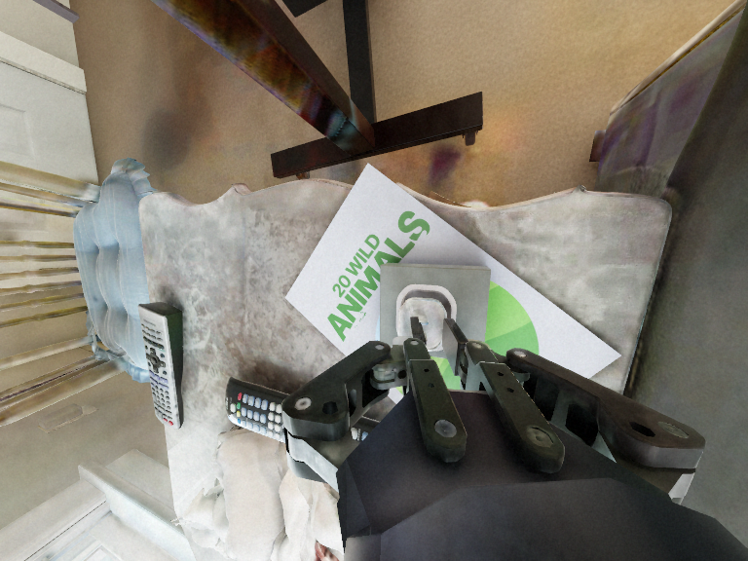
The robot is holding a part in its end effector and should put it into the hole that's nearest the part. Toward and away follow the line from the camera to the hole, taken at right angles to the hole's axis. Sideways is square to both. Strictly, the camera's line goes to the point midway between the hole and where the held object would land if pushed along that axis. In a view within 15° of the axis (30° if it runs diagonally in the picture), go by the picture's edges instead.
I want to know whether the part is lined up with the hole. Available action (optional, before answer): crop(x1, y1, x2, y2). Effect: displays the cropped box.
crop(350, 270, 470, 390)
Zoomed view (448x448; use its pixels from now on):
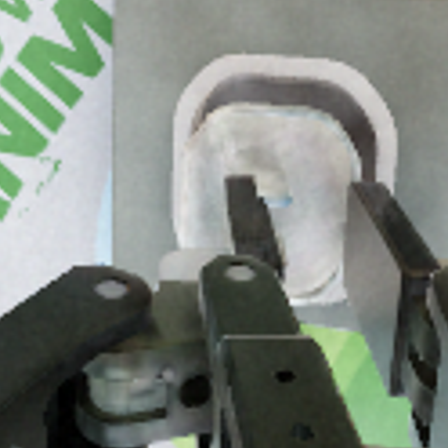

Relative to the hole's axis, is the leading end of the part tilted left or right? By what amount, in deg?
left, 13°

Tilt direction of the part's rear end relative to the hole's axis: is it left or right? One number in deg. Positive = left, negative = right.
-13

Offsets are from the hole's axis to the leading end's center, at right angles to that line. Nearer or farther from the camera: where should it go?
nearer
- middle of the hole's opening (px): (278, 179)
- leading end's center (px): (266, 201)
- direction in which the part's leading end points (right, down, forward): [0.12, -0.19, 0.98]
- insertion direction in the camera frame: [0.34, -0.15, 0.93]
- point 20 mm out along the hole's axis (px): (263, 213)
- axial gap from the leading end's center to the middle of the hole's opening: 4 mm
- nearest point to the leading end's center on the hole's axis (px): (275, 186)
